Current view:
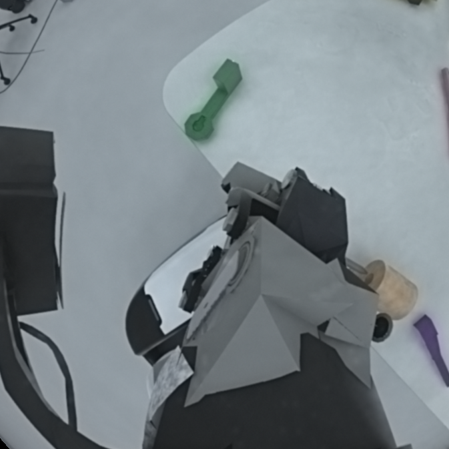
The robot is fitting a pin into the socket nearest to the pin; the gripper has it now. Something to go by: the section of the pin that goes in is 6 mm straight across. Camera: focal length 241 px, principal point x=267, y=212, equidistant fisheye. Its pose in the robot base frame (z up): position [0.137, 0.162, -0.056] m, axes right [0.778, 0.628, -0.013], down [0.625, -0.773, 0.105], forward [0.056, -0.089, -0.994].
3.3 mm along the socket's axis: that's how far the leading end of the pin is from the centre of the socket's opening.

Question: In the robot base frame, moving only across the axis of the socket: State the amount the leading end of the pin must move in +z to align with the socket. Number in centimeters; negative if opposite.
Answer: 0.22
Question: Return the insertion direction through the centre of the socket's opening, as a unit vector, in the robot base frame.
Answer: [1.00, 0.09, 0.00]
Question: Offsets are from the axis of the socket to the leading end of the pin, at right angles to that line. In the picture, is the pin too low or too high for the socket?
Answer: It's too high in the picture.
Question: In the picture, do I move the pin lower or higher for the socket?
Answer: Move it lower in the picture.
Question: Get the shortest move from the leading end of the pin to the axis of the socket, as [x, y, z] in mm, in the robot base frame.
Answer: [0.2, -2.7, 2.2]
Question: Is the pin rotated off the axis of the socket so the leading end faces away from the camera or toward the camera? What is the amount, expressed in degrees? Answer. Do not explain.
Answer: away, 7 degrees
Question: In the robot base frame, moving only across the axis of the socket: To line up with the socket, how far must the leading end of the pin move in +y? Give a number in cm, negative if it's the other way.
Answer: -0.27
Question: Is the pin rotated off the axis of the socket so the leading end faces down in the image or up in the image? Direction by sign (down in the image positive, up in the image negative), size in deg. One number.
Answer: -3
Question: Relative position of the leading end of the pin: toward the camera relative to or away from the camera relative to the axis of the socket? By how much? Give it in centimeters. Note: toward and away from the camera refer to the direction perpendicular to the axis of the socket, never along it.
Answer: away, 0.20 cm
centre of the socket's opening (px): x=369, y=279
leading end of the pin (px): x=367, y=273
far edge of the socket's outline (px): x=366, y=277
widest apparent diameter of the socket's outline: 14 px
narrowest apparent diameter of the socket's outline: 7 px
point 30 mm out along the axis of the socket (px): x=340, y=260
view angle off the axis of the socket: 58 degrees
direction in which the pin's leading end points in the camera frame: [0.85, 0.50, 0.16]
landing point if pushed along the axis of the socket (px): x=370, y=275
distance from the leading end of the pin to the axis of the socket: 0.35 cm
